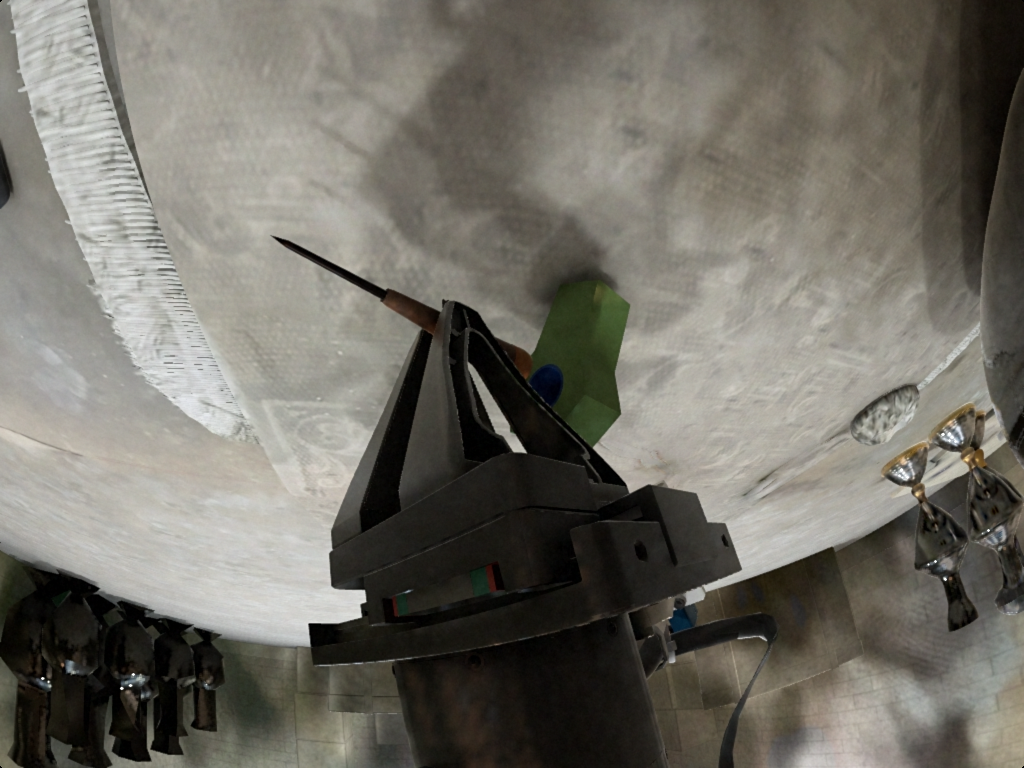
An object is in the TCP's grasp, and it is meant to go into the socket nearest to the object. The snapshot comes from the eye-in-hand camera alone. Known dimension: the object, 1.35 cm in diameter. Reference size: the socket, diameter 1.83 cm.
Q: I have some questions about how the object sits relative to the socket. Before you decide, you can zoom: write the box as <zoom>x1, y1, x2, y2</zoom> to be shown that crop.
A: <zoom>480, 330, 580, 430</zoom>
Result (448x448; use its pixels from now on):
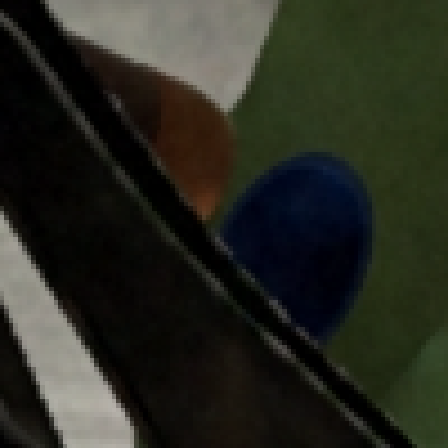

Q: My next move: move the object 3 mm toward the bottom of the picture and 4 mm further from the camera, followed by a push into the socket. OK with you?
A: No. That move goes the wrong way. Tilt the object's back end 3.2° further from the camera, pivoting on its leading end. Move the object 3 mm toward the bottom of the picture and 4 mm nearer to the camera. Then push it straight in.

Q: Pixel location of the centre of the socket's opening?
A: (283, 264)

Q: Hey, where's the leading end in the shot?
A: (194, 178)

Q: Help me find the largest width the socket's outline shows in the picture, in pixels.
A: 212 px

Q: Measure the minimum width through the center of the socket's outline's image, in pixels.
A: 135 px

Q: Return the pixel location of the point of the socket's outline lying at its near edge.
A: (346, 297)

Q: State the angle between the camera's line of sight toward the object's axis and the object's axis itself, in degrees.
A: 50.5°

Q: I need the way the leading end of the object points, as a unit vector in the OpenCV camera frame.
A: [0.69, 0.35, 0.63]

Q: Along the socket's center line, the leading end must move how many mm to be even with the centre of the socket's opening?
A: 10 mm

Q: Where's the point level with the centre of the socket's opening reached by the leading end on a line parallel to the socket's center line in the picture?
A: (275, 220)
